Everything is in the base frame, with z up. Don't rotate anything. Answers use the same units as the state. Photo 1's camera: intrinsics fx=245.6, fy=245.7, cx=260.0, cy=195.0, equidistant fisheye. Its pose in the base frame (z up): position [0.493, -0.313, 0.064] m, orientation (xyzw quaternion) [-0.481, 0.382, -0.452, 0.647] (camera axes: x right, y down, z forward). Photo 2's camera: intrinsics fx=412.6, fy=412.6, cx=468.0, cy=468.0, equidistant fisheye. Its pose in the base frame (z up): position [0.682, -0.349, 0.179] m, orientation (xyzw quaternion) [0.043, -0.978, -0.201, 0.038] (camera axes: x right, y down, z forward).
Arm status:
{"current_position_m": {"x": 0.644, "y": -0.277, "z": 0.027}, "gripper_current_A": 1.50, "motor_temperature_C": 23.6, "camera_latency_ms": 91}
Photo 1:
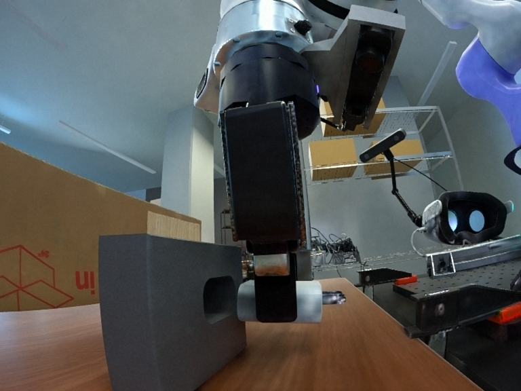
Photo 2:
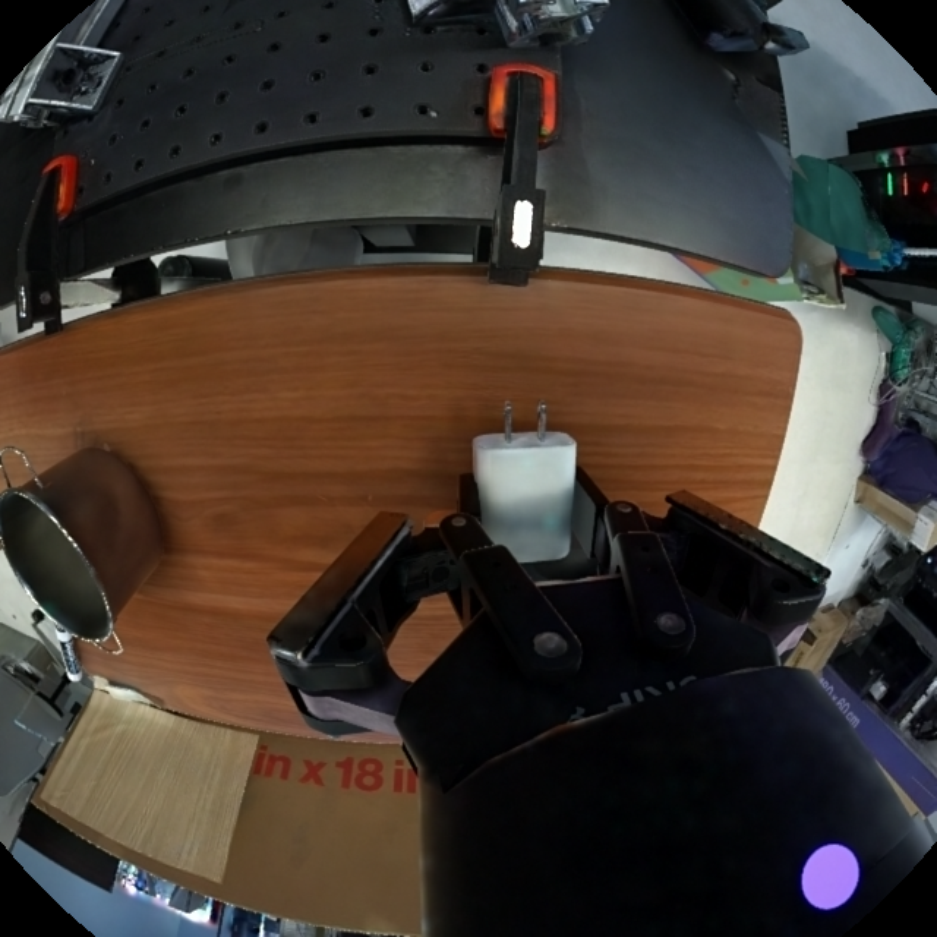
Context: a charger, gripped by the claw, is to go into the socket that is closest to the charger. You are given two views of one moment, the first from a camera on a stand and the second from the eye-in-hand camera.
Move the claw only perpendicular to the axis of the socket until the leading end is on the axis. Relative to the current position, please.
{"x": -0.024, "y": 0.000, "z": 0.005}
